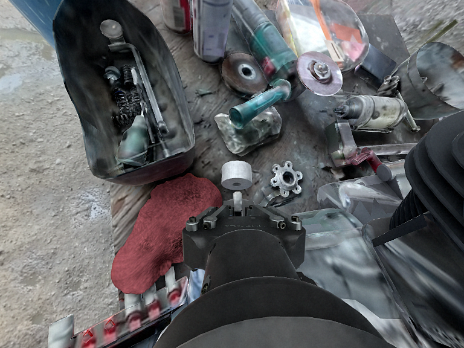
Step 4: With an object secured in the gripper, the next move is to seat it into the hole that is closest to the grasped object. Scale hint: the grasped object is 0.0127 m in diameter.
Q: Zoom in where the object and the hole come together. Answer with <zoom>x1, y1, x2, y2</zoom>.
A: <zoom>180, 160, 280, 260</zoom>
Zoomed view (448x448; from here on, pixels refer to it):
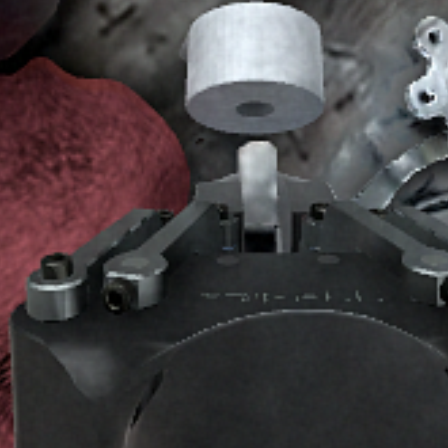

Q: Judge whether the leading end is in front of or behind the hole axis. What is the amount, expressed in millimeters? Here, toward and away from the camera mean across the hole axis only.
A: Hard to tell from this view: probably between 6.0 mm in front and 5.0 mm behind. I'd look again from closer, or from another side.
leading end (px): [257, 145]
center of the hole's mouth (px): [255, 109]
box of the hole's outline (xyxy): [235, 101, 274, 117]
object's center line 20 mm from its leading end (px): [258, 205]
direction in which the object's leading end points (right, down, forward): [-0.01, -0.91, 0.42]
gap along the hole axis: 14.5 mm
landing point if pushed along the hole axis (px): [256, 105]
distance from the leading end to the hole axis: 3.4 mm
